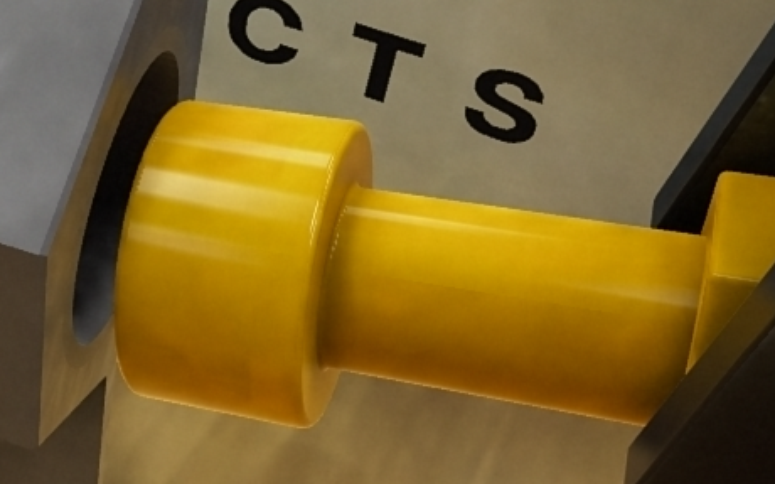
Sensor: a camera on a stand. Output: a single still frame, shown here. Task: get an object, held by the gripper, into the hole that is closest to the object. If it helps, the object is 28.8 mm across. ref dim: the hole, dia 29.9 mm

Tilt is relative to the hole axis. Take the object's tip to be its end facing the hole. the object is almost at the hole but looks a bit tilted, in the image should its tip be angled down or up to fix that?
its tip should be angled up.

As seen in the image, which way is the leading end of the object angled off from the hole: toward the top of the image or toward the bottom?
bottom

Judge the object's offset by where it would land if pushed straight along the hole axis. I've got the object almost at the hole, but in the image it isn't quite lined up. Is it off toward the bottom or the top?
bottom

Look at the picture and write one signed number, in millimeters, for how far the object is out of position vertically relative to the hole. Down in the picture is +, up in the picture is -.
+4 mm

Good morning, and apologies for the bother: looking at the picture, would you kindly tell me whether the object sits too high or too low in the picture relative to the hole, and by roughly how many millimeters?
Too low, by 4 mm

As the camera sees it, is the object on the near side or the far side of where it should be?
the near side

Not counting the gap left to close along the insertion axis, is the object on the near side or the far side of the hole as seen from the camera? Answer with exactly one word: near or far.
near

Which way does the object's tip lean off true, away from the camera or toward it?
Away
